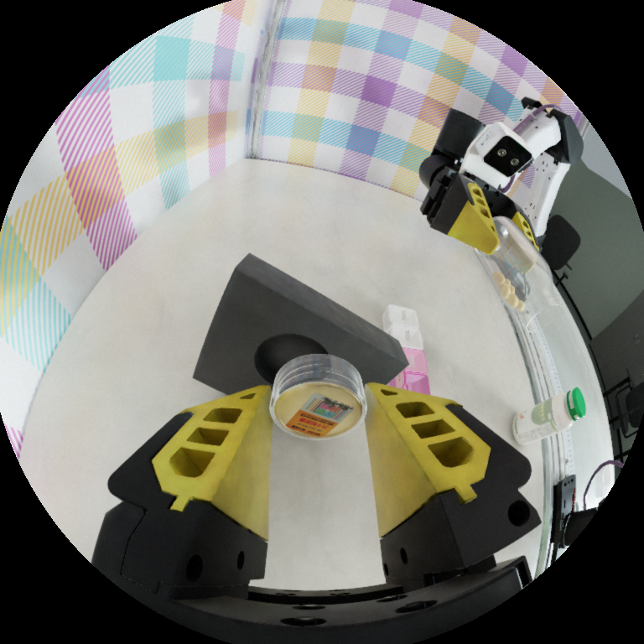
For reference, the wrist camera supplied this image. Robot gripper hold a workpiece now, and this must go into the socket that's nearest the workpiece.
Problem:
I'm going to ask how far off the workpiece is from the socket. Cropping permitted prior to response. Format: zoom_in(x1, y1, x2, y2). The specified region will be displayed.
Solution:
zoom_in(230, 270, 430, 470)
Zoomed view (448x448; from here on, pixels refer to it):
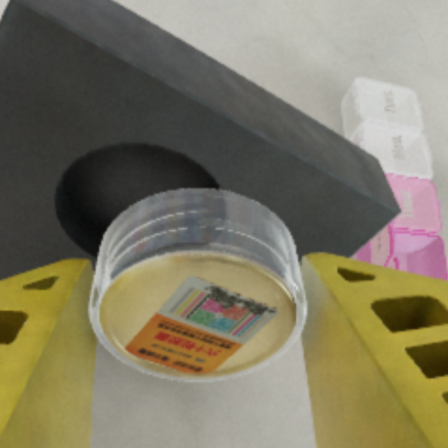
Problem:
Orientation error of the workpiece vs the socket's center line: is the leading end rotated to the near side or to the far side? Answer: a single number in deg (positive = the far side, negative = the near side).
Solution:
4
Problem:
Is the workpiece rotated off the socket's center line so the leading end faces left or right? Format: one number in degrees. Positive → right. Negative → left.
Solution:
0
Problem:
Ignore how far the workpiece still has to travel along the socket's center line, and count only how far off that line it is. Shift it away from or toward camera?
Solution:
Away
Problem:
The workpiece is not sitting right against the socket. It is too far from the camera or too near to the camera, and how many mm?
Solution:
Too near to the camera, by 4.4 mm.
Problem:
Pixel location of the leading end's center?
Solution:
(197, 266)
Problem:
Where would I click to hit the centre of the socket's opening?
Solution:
(139, 213)
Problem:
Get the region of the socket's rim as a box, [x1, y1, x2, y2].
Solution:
[55, 143, 226, 269]
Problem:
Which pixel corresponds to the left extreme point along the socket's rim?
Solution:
(54, 206)
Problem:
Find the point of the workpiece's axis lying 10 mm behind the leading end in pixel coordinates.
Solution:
(197, 304)
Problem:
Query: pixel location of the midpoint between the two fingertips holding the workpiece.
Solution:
(196, 276)
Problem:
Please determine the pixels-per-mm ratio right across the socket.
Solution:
4.4
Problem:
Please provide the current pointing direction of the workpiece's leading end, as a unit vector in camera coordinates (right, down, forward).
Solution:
[-0.02, -0.47, 0.88]
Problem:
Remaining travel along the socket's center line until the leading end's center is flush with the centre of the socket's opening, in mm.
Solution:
18.7 mm
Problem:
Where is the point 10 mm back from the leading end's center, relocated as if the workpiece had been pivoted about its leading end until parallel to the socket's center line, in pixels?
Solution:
(197, 307)
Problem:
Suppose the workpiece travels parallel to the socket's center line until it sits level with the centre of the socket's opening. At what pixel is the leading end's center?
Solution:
(197, 203)
